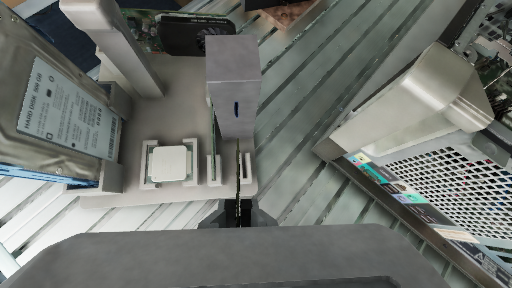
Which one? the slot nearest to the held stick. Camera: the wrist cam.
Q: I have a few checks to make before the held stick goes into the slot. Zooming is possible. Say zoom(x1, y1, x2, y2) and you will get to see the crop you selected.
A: zoom(120, 40, 340, 260)
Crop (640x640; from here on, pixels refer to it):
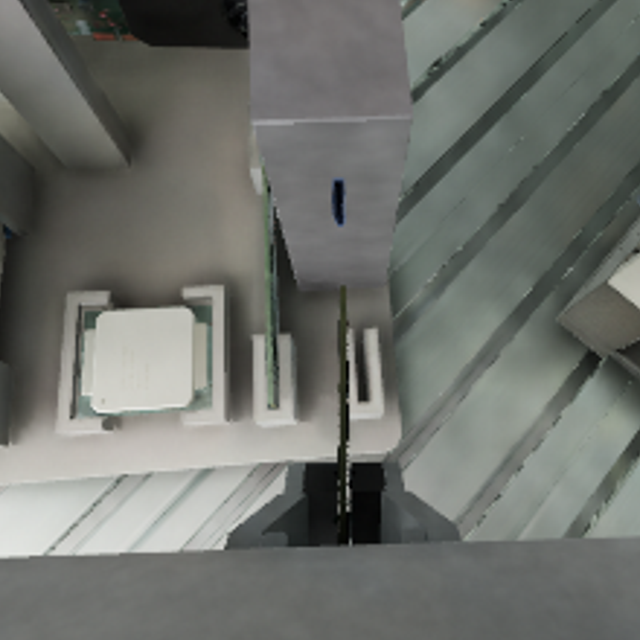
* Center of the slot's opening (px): x=338, y=204
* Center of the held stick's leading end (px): x=344, y=301
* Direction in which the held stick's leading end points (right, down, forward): [-0.02, -0.96, 0.28]
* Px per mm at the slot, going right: 3.1
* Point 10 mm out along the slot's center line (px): x=340, y=233
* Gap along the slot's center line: 33 mm
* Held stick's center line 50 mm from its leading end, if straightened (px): x=356, y=471
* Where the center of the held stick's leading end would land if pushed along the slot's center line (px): x=337, y=202
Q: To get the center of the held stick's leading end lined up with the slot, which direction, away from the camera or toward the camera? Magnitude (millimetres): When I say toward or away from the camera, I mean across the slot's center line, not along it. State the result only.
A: Away, 2 mm
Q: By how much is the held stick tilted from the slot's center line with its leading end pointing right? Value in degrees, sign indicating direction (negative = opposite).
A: 4.0
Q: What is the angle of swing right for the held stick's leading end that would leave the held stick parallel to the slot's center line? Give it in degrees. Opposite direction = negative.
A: -4.0
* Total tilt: 4.1 degrees
